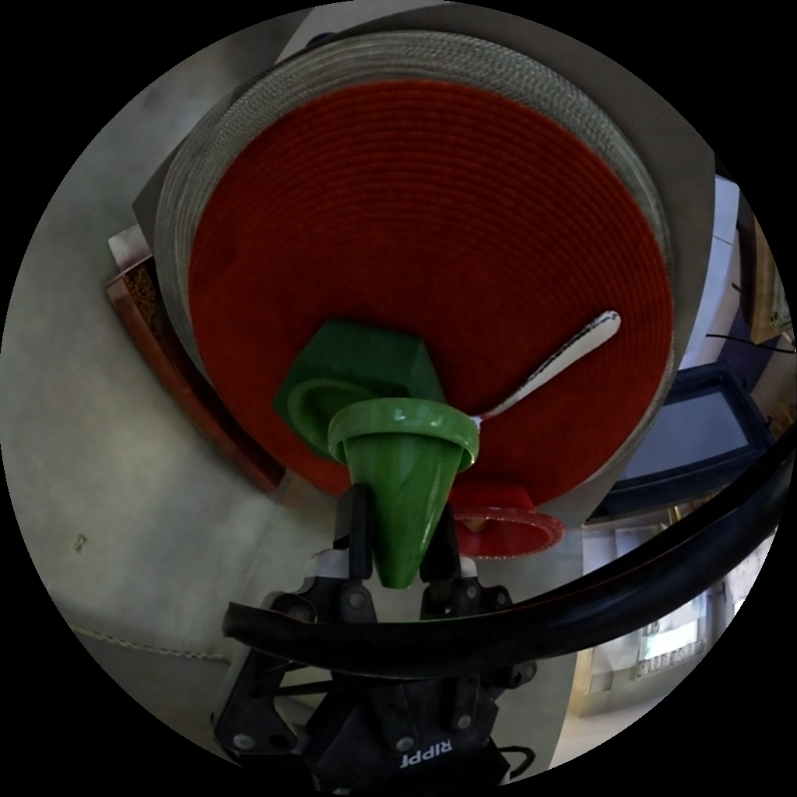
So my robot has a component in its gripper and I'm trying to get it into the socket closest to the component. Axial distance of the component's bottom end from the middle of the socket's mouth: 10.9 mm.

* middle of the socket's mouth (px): (348, 431)
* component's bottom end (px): (403, 434)
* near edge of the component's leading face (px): (430, 398)
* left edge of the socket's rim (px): (294, 409)
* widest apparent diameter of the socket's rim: 121 px
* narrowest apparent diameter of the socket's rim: 65 px
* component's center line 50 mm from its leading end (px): (398, 542)
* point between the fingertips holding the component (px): (397, 495)
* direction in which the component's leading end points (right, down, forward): [0.05, -0.85, 0.52]
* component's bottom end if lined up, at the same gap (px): (342, 445)
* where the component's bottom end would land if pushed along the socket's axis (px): (408, 417)
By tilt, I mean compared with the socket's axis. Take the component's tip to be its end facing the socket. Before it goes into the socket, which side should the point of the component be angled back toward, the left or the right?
It should be angled back toward the right.
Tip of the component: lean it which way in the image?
Right
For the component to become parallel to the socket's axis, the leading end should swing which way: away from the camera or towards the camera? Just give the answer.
away
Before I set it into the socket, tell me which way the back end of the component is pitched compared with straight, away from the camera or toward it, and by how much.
Away from the camera by 9.1°
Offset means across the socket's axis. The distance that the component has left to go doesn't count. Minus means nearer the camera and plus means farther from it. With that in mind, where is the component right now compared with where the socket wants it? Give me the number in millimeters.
-31.4 mm
